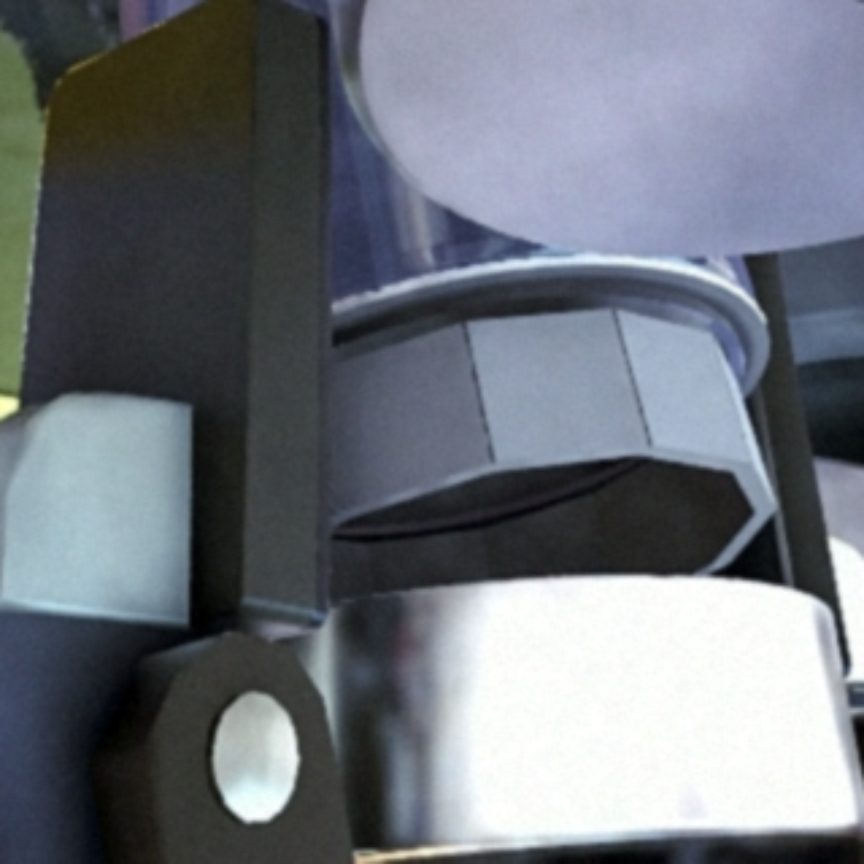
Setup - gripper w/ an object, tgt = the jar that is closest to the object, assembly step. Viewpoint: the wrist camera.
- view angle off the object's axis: 80.7°
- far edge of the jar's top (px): [516, 651]
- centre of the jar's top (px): [501, 570]
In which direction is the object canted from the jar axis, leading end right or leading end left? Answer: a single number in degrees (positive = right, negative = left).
7.4
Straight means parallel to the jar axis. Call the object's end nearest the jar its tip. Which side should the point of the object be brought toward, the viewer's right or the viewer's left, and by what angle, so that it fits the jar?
The viewer's left, 7.4°
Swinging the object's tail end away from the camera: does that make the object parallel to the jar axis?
no
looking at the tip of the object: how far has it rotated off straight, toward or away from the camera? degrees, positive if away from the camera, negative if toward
-5.7°
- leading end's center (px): [492, 652]
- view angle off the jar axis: 72.7°
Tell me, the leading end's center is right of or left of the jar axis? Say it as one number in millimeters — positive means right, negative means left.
-1.6
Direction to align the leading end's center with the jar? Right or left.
right
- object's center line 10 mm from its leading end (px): [506, 832]
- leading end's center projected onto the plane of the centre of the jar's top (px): [477, 578]
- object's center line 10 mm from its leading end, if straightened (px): [526, 826]
